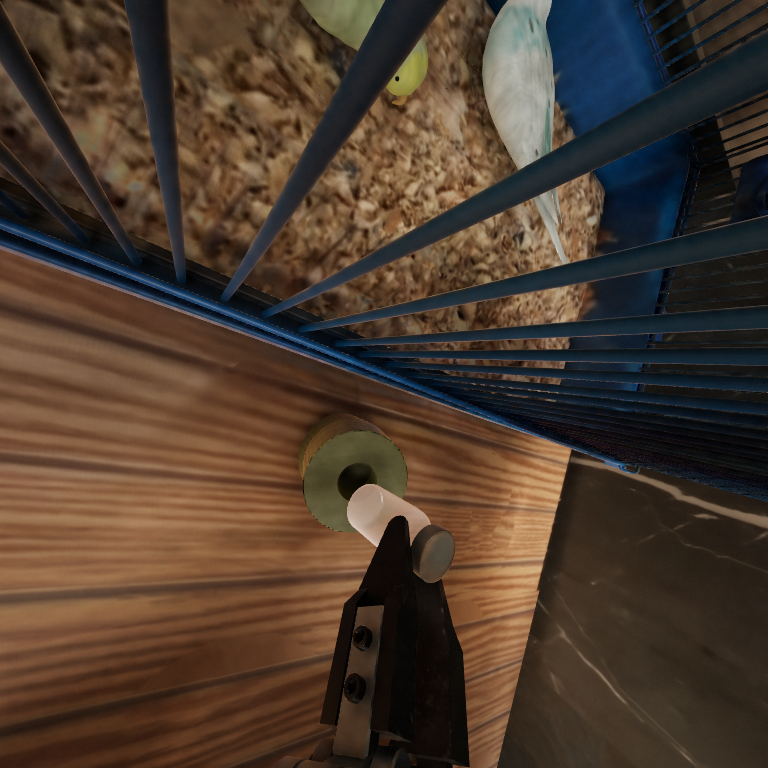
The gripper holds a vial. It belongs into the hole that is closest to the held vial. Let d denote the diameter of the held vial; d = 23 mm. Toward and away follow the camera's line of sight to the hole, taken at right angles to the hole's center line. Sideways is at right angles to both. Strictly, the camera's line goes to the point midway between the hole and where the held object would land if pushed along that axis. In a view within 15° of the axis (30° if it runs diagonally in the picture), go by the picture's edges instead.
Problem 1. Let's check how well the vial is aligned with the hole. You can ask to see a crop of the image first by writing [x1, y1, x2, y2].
[290, 430, 500, 640]
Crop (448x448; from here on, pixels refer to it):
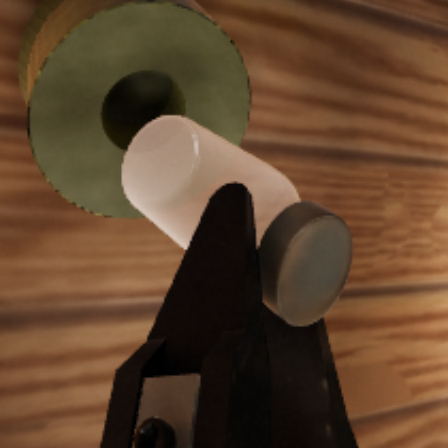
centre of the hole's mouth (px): (144, 111)
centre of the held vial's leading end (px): (160, 160)
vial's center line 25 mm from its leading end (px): (224, 205)
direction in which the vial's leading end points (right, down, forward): [-0.59, -0.06, 0.80]
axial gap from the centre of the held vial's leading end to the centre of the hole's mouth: 31.2 mm
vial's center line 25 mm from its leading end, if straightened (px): (183, 219)
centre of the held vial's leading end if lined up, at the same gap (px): (165, 164)
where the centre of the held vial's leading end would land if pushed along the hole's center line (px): (139, 107)
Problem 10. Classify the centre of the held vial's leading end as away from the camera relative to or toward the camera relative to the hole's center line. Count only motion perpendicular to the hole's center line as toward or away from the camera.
toward
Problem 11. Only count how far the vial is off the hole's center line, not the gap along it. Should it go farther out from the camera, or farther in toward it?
Farther out from the camera, 1.7 mm.
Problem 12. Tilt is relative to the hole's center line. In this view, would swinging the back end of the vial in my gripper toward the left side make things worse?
No
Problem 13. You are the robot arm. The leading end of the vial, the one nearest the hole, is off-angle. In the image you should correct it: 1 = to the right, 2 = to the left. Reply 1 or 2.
1
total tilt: 22°
